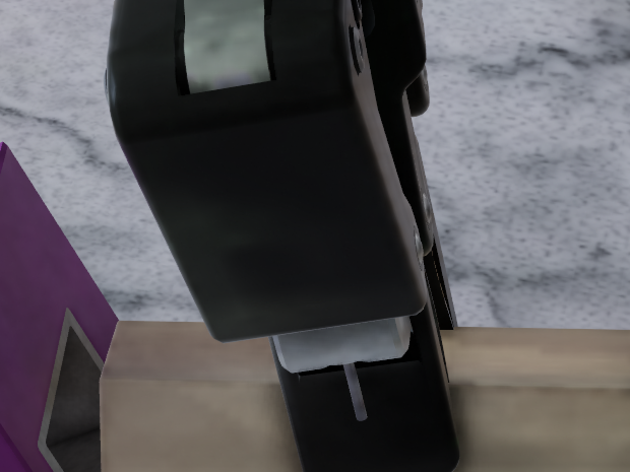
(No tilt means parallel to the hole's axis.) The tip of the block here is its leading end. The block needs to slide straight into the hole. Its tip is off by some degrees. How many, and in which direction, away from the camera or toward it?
15 degrees, toward the camera.

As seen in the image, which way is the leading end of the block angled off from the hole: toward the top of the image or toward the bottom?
top

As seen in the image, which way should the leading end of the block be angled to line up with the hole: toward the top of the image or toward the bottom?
bottom

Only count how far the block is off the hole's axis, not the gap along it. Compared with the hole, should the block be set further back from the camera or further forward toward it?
Further back

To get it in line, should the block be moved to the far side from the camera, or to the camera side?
To the far side from the camera, 1.3 mm.

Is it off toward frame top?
Yes
